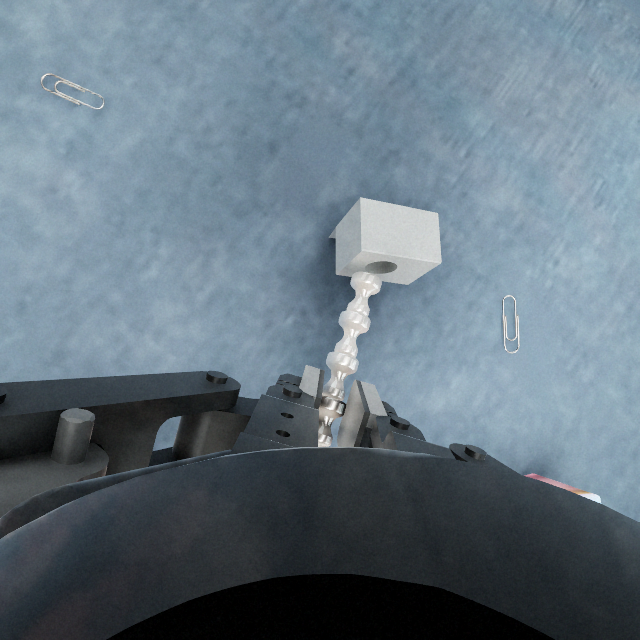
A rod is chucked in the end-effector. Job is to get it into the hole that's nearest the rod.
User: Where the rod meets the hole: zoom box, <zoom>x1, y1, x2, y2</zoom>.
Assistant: <zoom>280, 210, 460, 390</zoom>
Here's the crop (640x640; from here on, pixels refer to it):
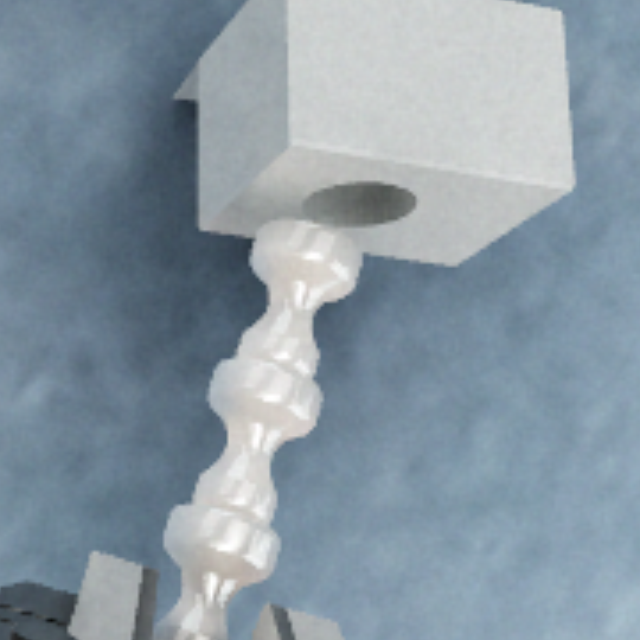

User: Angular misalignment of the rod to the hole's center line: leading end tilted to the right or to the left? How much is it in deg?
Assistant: right, 16°

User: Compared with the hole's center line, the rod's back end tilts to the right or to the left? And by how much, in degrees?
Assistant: left, 16°

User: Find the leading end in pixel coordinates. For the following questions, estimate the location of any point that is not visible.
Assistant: [311, 241]

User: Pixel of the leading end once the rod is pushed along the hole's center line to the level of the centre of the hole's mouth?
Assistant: [310, 211]

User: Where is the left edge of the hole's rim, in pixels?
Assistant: [301, 207]

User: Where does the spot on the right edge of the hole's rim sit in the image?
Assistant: [417, 202]

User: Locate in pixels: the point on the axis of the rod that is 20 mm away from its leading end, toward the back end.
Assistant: [261, 412]

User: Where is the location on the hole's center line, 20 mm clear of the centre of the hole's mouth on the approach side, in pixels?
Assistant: [365, 385]

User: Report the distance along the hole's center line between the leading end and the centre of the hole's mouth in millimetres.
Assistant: 3 mm

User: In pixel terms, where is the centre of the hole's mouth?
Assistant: [359, 205]

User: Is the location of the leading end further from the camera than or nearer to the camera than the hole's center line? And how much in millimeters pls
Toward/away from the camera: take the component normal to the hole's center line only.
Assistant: further, 1 mm
